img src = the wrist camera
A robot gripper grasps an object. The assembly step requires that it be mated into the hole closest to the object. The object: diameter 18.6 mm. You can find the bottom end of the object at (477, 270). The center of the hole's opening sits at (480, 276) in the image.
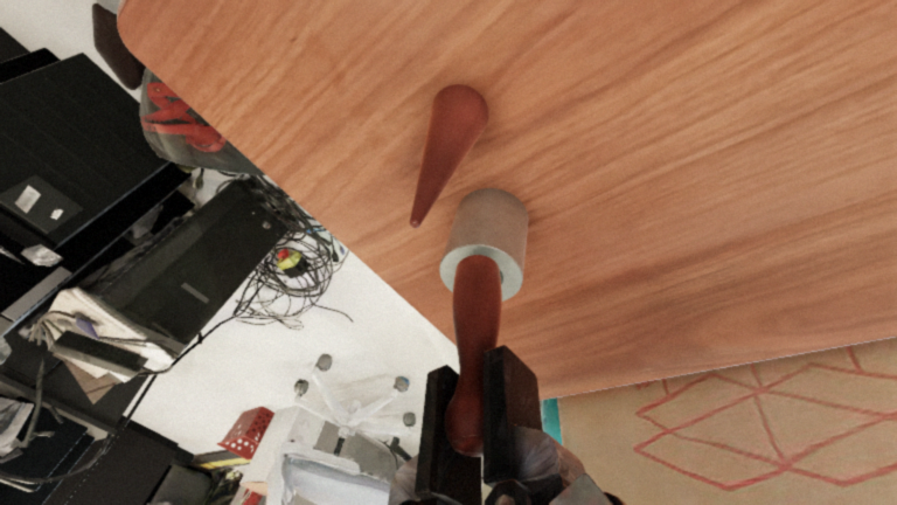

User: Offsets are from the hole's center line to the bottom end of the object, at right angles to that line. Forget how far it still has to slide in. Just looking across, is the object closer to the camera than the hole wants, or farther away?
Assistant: closer

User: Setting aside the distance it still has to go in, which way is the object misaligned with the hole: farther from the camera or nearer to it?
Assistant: Nearer

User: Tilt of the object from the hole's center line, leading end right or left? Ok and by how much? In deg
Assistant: 8° left

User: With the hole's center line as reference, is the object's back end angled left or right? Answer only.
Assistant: Right

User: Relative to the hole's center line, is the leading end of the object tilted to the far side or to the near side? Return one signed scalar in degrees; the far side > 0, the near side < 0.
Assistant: 3

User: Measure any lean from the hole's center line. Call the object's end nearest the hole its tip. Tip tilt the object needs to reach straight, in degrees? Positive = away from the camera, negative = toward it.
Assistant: -3°

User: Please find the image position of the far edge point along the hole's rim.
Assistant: (477, 291)

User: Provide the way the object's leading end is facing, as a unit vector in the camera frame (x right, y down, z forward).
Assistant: [0.06, -0.66, 0.75]

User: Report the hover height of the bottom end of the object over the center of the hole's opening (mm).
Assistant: 7.8

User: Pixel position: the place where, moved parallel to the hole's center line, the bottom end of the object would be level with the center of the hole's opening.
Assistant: (480, 257)

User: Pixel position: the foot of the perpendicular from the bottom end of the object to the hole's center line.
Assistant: (477, 289)

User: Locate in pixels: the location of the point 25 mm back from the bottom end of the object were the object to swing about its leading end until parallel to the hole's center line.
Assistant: (467, 319)

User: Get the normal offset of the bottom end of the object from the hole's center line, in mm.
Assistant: 11.6
